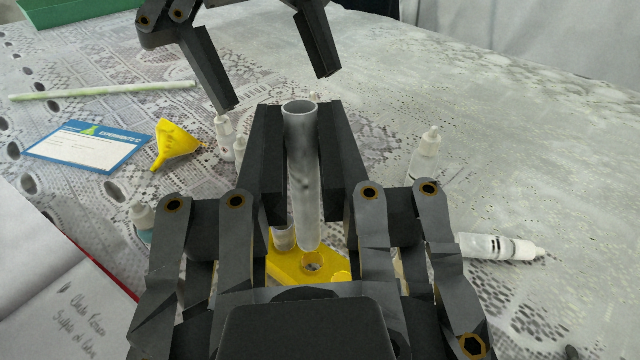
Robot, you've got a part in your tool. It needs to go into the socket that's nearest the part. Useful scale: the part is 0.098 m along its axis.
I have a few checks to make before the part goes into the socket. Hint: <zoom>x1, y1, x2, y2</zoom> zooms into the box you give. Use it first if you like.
<zoom>240, 160, 390, 310</zoom>
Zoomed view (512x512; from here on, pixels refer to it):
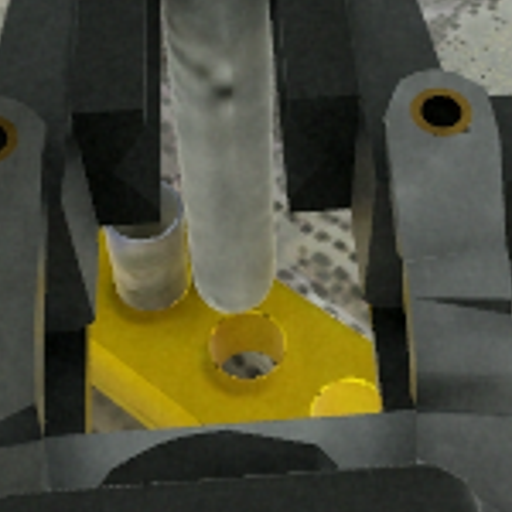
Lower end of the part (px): (235, 290)
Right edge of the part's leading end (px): (269, 288)
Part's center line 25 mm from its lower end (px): (228, 199)
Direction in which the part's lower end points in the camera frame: [0.02, 0.78, 0.62]
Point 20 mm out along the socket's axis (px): (244, 293)
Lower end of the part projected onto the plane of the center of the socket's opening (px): (240, 362)
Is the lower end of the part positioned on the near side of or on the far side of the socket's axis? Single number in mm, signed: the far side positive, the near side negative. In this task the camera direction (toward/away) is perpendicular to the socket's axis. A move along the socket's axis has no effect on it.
-4.3
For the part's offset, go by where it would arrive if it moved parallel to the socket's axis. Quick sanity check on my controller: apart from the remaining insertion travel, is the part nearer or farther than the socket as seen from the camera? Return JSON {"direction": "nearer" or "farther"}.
{"direction": "nearer"}
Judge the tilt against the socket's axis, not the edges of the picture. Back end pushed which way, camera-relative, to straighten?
Toward the camera.
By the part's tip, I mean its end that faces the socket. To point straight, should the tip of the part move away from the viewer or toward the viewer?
away
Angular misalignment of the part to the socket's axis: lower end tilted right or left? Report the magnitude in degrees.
0 degrees
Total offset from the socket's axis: 4.7 mm
